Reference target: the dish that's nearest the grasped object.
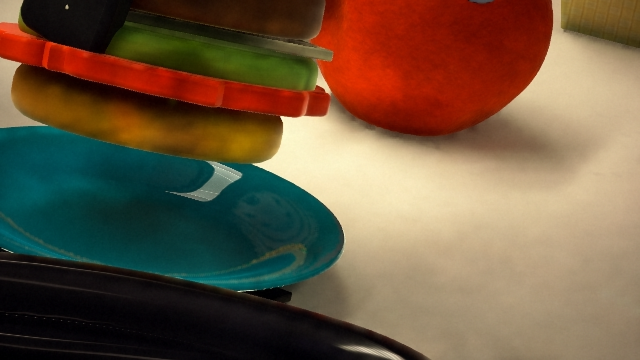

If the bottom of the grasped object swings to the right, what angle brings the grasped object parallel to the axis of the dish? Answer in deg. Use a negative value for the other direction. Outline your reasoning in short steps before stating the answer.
Bottom at (142, 136)
30 mm back along its center line: (168, 6)
If it were straight, that would be at (165, 9)
The difference has a component of 2.7 px to the right
At about 4.49 px/mm, that's 2.7 / 4.49 = 0.6 mm
Its back end leans asin(0.6 / 30) = 1° that way, so its bottom points to the left
Answer: 1

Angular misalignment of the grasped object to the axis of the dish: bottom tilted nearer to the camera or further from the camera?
Nearer

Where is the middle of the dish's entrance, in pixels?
(136, 198)

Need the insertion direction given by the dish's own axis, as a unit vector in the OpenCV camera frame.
[-0.20, 0.93, 0.30]

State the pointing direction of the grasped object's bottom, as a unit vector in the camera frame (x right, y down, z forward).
[-0.21, 0.97, 0.13]

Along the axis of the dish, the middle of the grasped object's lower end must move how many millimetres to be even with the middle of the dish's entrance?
15.2 mm

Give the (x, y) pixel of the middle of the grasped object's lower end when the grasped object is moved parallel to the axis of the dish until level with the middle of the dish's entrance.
(131, 198)
